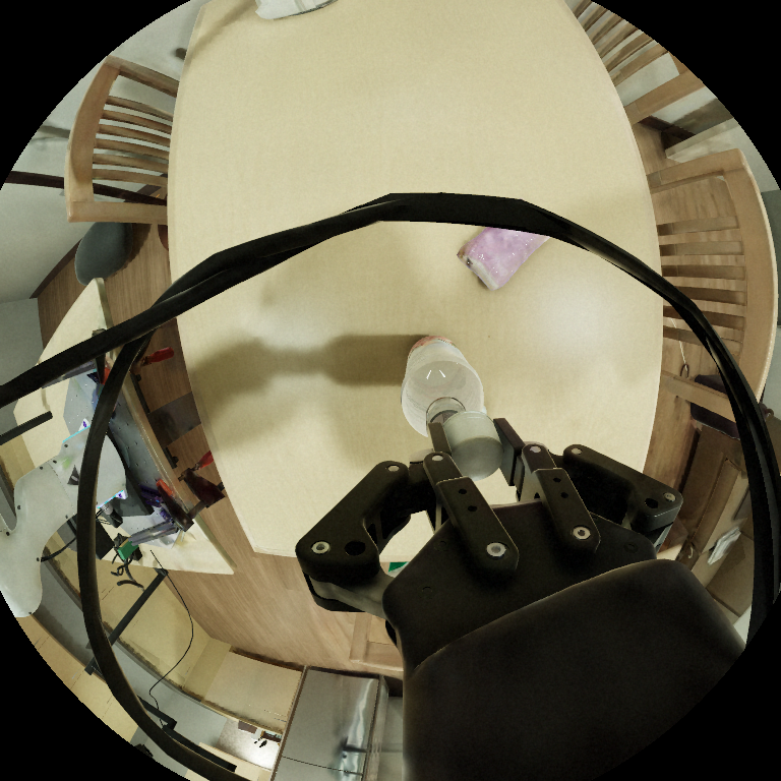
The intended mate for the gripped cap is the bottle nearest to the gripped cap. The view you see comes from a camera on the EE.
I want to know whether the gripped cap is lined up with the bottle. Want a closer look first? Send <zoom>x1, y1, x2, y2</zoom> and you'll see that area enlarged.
<zoom>400, 350, 540, 490</zoom>
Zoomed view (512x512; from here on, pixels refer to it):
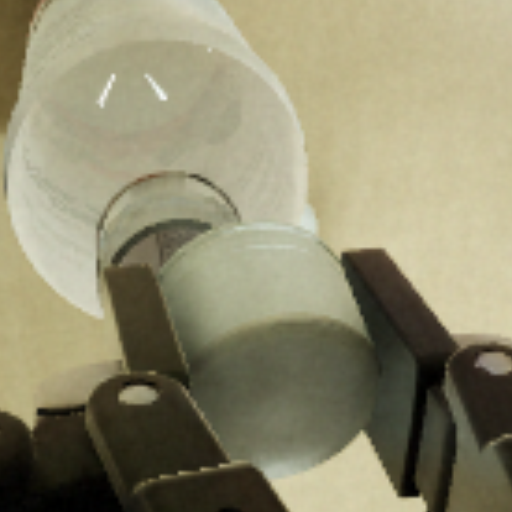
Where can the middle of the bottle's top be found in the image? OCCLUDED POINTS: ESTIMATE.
(179, 290)
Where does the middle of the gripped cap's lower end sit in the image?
(245, 306)
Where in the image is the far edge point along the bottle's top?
(197, 356)
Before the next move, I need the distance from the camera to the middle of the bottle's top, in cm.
18.0 cm
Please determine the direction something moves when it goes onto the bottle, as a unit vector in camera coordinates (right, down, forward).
[0.10, -0.29, 0.95]
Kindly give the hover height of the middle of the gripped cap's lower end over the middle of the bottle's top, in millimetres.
9.8 mm
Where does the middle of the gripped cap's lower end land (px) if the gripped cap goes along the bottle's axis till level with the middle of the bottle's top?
(237, 280)
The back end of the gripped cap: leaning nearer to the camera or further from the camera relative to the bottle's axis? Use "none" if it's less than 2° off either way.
Further
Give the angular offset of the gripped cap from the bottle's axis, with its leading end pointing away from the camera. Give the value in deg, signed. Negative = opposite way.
-13
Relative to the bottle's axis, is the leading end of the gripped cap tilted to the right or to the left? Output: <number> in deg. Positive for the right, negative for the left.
-1
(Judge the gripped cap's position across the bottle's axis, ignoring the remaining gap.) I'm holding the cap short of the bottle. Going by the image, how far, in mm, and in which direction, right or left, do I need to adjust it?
9.6 mm, left
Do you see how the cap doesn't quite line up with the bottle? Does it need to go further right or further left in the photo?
It needs to go further left.
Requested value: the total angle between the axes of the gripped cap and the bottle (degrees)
13°
